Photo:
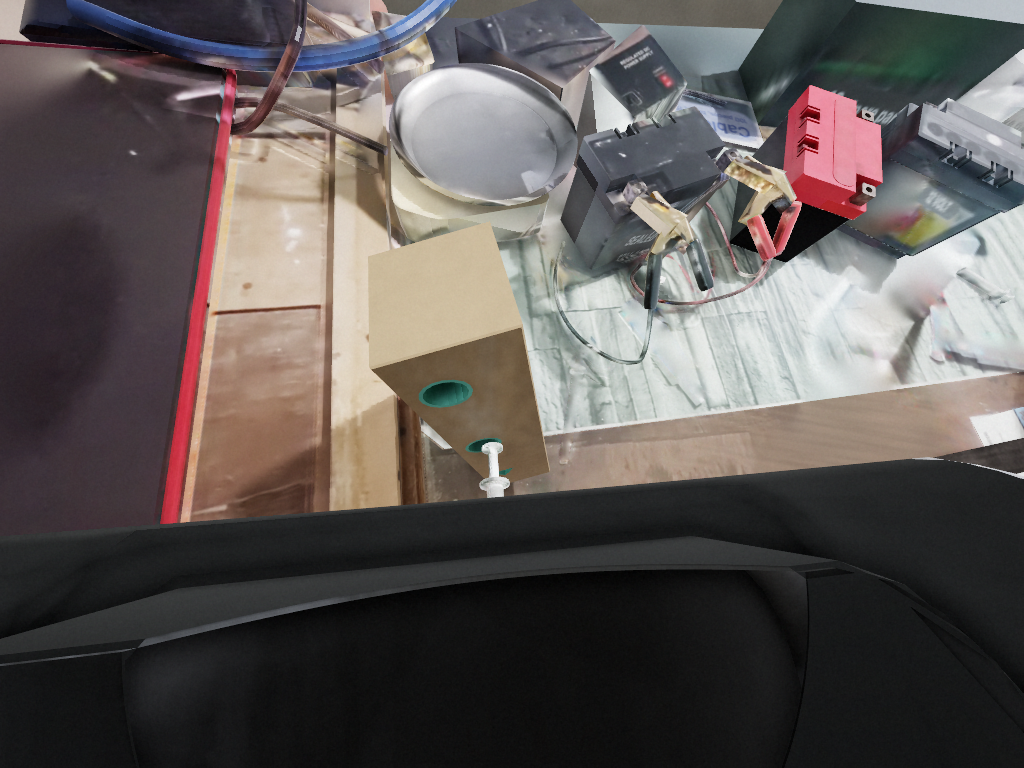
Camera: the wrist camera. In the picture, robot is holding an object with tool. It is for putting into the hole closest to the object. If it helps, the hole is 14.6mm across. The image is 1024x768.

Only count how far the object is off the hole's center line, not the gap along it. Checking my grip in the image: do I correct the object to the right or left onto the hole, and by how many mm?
Left, 4 mm
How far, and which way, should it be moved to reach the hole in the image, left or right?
4 mm left
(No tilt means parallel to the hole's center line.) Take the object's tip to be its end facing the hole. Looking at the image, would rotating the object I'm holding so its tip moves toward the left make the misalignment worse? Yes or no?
No
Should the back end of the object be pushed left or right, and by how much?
Right, 7°
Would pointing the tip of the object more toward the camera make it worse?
No
